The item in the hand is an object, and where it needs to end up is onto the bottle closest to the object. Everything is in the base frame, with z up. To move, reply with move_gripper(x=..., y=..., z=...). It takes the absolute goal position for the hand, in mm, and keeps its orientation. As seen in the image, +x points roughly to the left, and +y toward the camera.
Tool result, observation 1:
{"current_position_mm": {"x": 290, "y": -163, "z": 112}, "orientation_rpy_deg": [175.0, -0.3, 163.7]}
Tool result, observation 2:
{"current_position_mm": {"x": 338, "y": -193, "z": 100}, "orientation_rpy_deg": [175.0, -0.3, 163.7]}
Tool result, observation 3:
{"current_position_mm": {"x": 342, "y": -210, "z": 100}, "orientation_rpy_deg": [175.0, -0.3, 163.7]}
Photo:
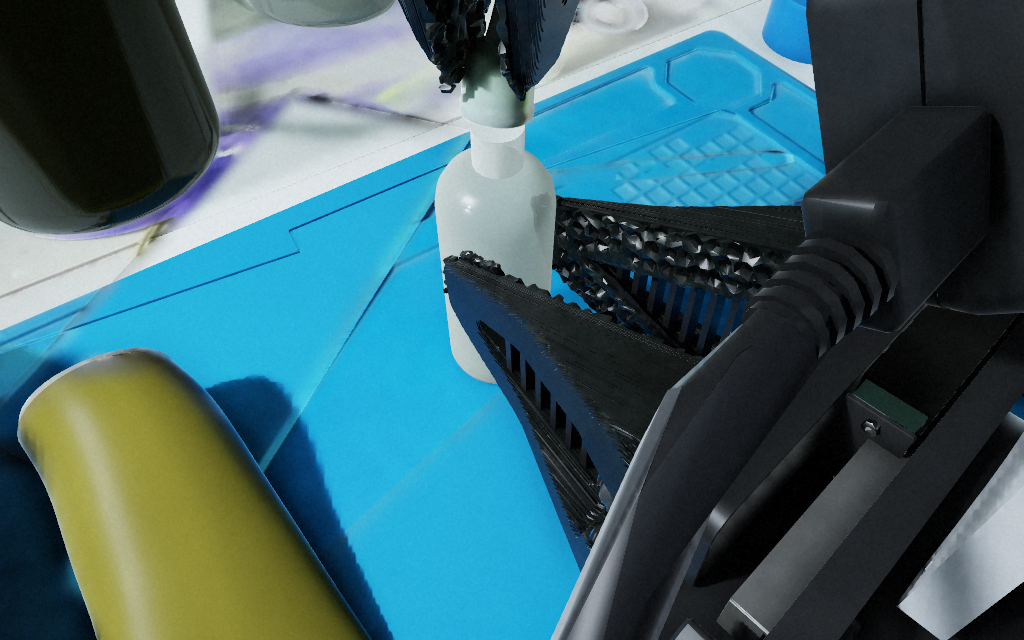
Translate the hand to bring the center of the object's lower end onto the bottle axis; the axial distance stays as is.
move_gripper(x=342, y=-210, z=100)

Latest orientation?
[175.0, -0.3, 163.7]
